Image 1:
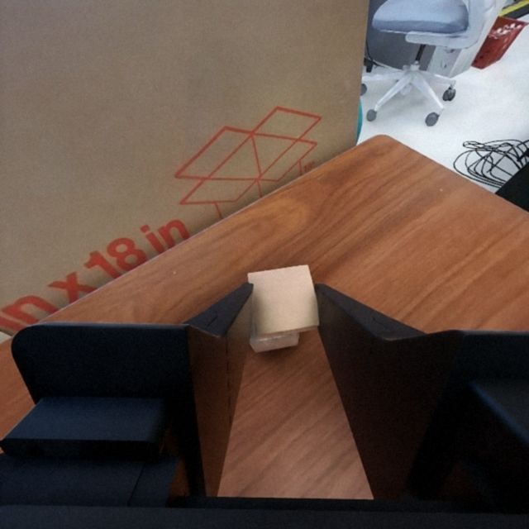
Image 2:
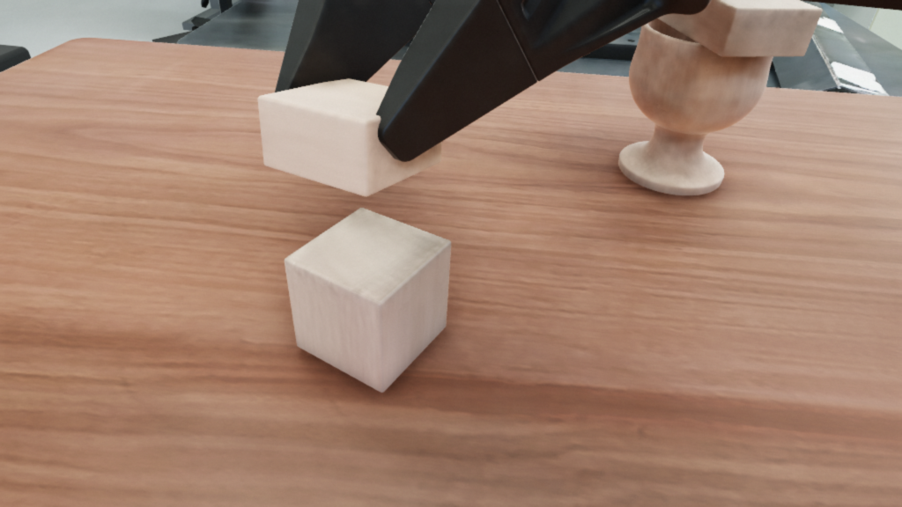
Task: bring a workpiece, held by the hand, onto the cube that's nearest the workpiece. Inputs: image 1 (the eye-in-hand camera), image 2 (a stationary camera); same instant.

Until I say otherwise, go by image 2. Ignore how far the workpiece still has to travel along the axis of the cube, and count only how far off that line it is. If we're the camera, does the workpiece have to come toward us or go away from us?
toward us
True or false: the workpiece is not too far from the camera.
False
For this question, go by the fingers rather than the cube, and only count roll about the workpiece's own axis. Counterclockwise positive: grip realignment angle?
-10°
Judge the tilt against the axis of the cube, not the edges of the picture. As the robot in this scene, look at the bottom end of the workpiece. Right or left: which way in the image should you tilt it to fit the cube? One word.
right
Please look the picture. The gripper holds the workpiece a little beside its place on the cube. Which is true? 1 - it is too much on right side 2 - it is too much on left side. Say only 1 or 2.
2
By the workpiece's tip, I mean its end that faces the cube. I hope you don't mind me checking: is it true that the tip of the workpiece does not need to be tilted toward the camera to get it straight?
Yes
